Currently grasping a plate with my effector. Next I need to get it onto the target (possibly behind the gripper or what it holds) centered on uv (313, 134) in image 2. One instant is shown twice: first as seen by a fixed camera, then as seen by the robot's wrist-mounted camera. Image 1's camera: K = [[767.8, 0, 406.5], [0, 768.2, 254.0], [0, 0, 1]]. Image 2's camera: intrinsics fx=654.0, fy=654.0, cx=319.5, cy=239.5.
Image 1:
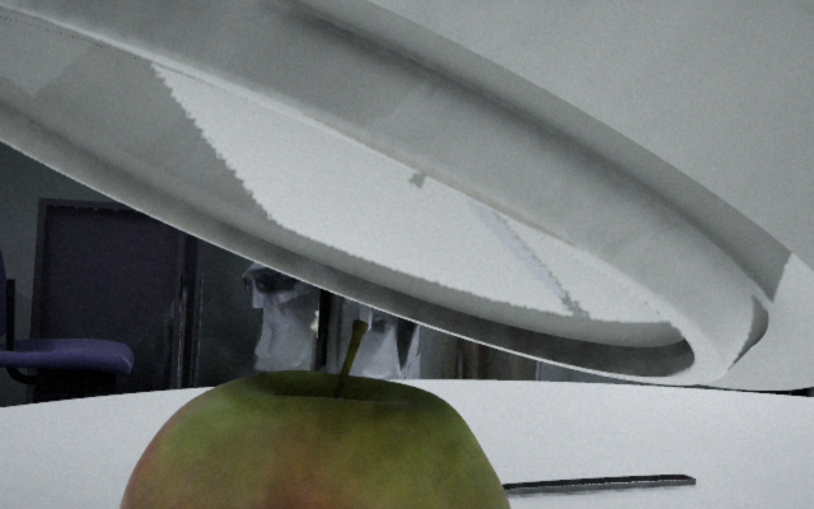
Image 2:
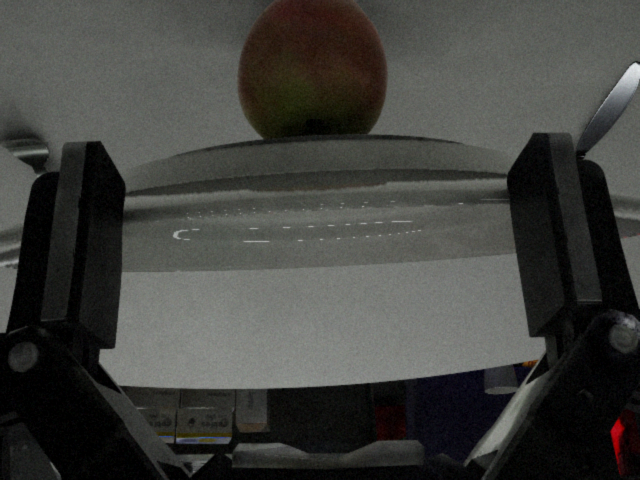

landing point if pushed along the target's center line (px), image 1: (286, 390)
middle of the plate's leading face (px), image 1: (295, 238)
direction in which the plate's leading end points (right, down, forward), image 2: [-0.05, -1.00, 0.09]
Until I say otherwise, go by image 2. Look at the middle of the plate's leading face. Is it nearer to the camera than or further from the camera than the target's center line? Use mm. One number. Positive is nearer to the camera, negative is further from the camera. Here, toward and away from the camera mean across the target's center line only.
7
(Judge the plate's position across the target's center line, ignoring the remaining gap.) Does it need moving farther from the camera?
Yes.
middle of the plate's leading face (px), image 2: (315, 177)
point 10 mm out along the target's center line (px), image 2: (314, 153)
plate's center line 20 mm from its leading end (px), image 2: (317, 225)
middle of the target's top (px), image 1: (328, 390)
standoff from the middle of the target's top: 26 mm
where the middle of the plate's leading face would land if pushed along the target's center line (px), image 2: (312, 124)
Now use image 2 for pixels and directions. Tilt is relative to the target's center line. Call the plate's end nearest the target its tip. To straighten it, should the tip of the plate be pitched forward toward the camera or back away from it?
The tip should be pitched back away from the camera.
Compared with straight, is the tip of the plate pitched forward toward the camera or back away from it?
The tip is pitched forward toward the camera.
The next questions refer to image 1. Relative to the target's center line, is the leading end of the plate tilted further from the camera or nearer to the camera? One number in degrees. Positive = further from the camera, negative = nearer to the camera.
-6
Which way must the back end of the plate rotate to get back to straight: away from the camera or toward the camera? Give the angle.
Toward the camera, 6°
